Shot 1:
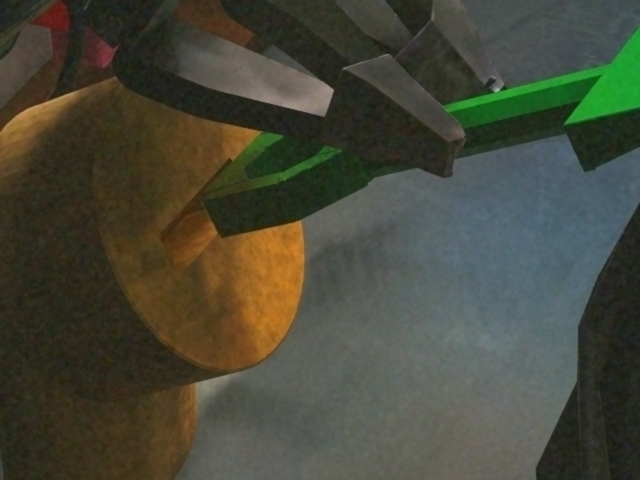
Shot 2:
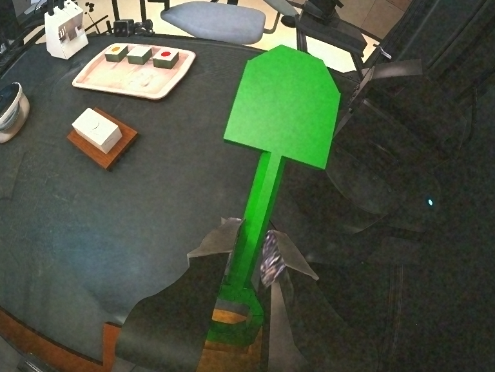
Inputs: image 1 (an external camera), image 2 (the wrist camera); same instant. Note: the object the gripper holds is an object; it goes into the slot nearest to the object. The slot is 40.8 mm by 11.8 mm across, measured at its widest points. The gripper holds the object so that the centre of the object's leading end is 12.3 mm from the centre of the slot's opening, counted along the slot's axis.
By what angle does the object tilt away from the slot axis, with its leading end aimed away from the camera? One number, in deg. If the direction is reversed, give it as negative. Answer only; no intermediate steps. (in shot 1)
2.3

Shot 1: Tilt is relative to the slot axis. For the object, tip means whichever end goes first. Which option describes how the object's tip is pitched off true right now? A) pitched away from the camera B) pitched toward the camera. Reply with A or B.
A

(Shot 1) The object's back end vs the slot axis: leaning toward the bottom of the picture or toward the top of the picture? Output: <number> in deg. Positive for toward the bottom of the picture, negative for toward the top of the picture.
3.1

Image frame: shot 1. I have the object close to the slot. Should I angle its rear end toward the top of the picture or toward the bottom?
Top
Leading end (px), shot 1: (238, 182)
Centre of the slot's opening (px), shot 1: (206, 214)
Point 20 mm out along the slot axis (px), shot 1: (265, 196)
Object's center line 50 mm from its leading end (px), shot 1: (395, 145)
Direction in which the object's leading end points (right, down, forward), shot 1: [-0.78, 0.16, 0.61]
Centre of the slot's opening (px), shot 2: (221, 345)
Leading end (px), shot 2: (219, 337)
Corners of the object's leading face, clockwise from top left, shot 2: (193, 326), (246, 336), (248, 347), (190, 337)
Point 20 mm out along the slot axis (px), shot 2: (226, 324)
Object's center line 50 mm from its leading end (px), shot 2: (240, 270)
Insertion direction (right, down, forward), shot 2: [-0.22, 0.97, 0.08]
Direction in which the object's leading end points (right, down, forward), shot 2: [-0.27, 0.96, 0.04]
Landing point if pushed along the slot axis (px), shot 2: (217, 349)
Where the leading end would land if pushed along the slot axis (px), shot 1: (202, 194)

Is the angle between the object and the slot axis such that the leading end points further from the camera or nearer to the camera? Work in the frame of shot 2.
Nearer

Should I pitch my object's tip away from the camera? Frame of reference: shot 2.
Yes.
